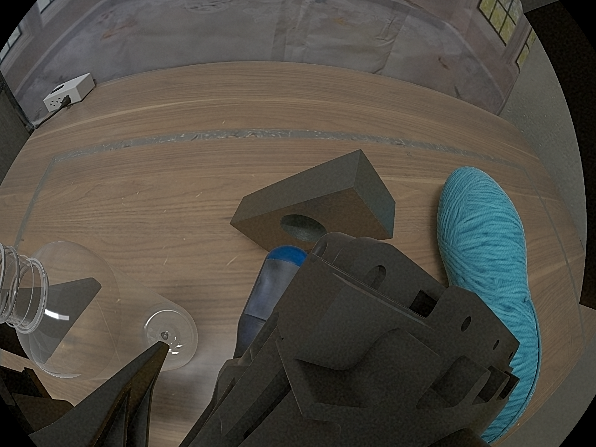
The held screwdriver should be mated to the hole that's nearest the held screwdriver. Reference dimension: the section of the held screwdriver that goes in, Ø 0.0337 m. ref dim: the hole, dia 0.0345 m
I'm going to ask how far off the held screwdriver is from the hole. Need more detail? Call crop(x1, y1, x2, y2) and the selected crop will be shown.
crop(220, 170, 370, 320)
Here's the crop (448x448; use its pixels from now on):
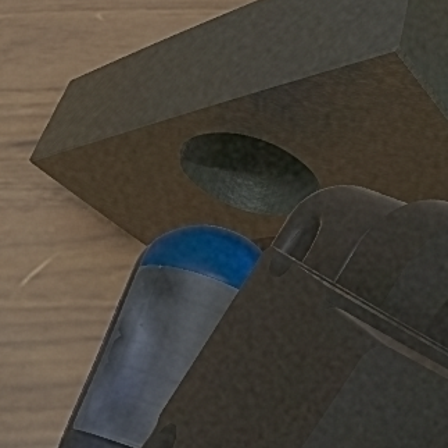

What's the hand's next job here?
It's lined up and straight, so slide it straight in.
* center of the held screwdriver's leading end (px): (226, 239)
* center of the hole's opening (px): (248, 177)
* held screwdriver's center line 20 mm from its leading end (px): (197, 319)
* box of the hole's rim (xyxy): [180, 132, 319, 215]
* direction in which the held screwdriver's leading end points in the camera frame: [0.31, -0.81, 0.50]
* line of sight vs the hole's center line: 61°
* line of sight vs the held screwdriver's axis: 66°
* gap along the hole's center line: 16.8 mm
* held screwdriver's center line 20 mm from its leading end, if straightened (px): (199, 320)
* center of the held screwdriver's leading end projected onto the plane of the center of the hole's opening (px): (247, 177)
